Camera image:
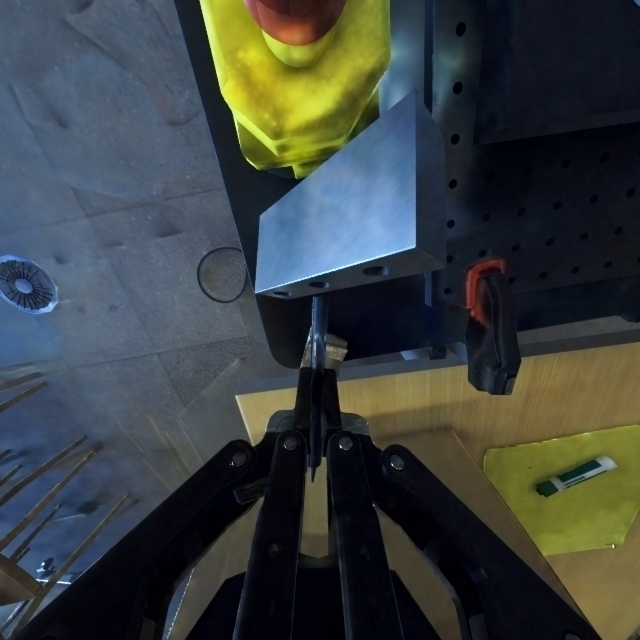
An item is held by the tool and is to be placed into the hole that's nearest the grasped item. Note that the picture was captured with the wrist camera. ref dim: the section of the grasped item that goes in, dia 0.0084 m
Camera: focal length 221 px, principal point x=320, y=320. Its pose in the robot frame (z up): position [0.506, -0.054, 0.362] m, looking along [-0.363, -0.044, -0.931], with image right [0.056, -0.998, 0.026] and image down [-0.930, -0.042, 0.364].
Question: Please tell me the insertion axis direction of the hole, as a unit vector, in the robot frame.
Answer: [0.89, 0.00, -0.45]
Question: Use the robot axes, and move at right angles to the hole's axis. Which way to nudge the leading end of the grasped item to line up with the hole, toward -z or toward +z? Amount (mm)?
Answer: Can't tell exactly from this view: somewhere between 1.0 mm +z and 11.0 mm +z. I'd look again from closer, or from another side.
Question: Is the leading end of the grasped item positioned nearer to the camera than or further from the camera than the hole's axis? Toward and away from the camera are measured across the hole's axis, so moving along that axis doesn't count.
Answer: Further
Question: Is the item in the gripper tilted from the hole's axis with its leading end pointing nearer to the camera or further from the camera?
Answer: Nearer
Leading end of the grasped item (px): x=320, y=296
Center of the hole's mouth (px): x=319, y=285
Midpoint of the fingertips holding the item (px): x=316, y=380
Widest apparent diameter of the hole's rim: 24 px
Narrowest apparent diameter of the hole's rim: 6 px
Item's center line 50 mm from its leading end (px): x=316, y=384
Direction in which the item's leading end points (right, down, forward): [0.05, -0.99, -0.14]
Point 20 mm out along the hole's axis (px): x=318, y=324
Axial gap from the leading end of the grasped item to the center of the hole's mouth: 4.4 mm
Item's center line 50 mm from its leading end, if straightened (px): x=317, y=391
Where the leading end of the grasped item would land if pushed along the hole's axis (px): x=321, y=288
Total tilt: 14°
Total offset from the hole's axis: 8.0 mm
